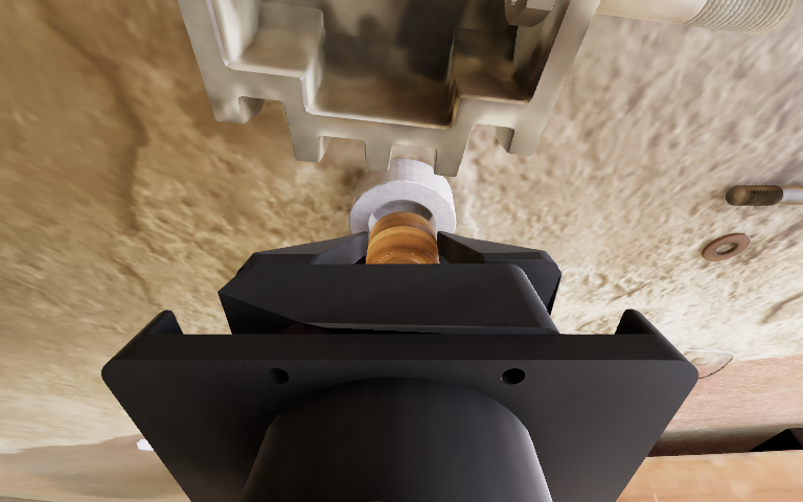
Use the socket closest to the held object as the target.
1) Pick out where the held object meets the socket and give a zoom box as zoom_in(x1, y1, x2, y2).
zoom_in(350, 150, 470, 270)
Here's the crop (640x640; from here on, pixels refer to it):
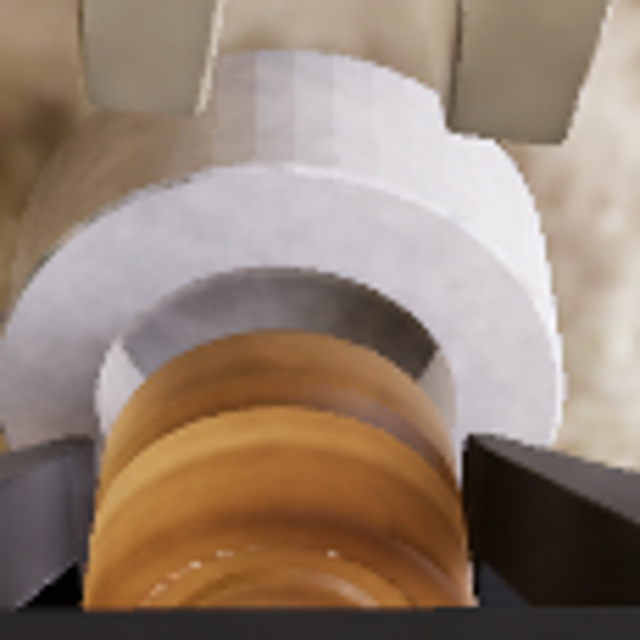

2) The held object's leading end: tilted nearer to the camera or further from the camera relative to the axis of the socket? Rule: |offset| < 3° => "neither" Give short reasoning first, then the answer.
If it were straight, the held object would be seen about 43° from end-on
It's seen about 38° from end-on
Its back end leans 43 - 38 = 5° nearer to the camera, so its leading end points further from the camera
Answer: Further

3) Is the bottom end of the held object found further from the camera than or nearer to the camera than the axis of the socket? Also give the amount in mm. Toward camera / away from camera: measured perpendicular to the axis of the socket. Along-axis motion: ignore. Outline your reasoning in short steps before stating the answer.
Leading end at (278, 469), socket at (276, 412)
Gap along the axis ≈ 5.9 mm
Pushed straight in, it lands at (280, 427)
Its miss has a component of 15.2 px further from the camera
Scale that way ≈ 7.72 px/mm
Offset = 15.2 / 7.72 = 2.0 mm
Answer: Further, 2.0 mm
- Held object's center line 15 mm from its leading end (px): (278, 574)
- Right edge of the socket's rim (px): (456, 417)
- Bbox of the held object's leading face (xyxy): [104, 322, 452, 596]
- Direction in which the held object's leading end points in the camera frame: [0.00, -0.66, 0.76]
